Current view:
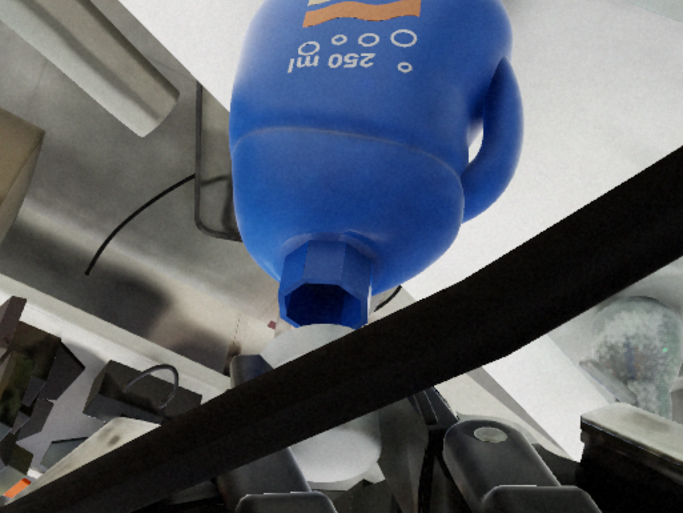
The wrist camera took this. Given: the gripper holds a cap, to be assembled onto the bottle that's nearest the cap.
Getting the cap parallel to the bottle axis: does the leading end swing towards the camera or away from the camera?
towards

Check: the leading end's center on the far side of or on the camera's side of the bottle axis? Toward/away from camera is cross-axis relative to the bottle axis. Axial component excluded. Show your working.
Leading end at [316, 362], bottle at [322, 309]
Gap along the axis ≈ 11.2 mm
Pushed straight on, it lands at [323, 321]
Its miss has a component of 12.2 px away from the camera
Scale that way ≈ 2.99 px/mm
Offset = 12.2 / 2.99 = 4.1 mm
Final answer: far side

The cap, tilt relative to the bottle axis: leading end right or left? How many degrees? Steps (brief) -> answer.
Leading end at [316, 362]
20 mm back along its center line: [329, 442]
If it were straight, that would be at [303, 444]
The difference has a component of 25.8 px right
At about 5.29 px/mm, that's 25.8 / 5.29 = 4.9 mm
Its tail end leans asin(4.9 / 20) = 14° that way, so its leading end points left
Final answer: left, 14°

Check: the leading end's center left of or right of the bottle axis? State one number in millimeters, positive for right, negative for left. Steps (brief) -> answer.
Leading end at [316, 362], bottle at [322, 309]
Gap along the axis ≈ 11.2 mm
Pushed straight on, it lands at [323, 321]
Its miss has a component of 2.6 px right
Scale that way ≈ 4.75 px/mm
Offset = 2.6 / 4.75 = 0.5 mm
Final answer: 0.5
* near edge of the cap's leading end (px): [322, 321]
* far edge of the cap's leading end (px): [311, 398]
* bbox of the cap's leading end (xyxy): [256, 321, 377, 398]
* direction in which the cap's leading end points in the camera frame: [0.00, -0.76, 0.65]
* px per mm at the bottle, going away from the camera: 3.0
